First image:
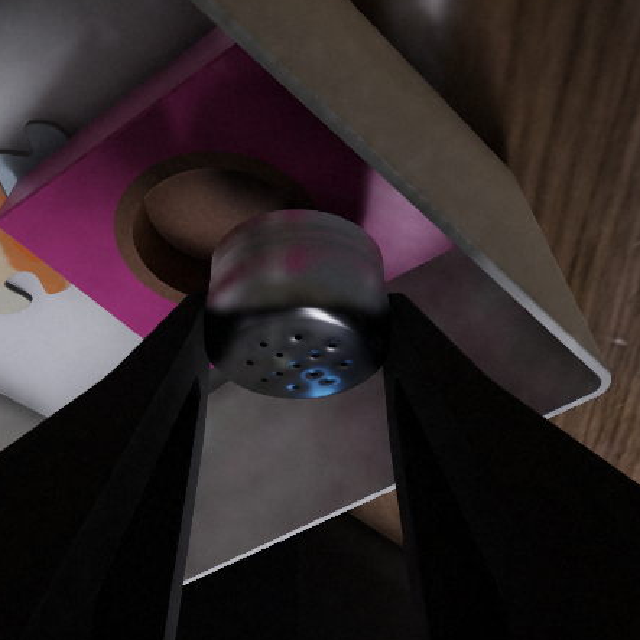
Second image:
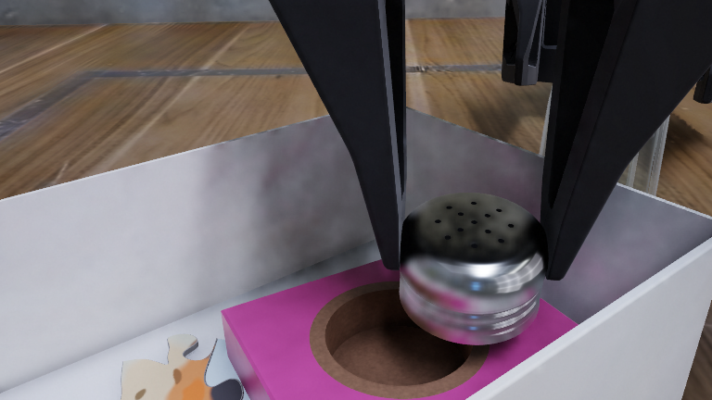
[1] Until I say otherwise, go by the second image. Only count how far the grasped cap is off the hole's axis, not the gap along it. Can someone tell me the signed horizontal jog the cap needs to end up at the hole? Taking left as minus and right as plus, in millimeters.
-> -16.5 mm

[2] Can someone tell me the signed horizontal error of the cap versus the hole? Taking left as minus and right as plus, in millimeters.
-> +16.5 mm

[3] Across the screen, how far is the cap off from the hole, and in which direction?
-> 16.5 mm to the right

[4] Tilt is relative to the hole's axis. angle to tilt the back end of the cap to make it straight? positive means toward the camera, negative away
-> -8°

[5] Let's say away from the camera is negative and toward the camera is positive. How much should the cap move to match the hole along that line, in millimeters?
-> +2.5 mm

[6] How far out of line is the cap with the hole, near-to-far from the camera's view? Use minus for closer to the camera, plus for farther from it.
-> +2.5 mm

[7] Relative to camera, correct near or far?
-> Near
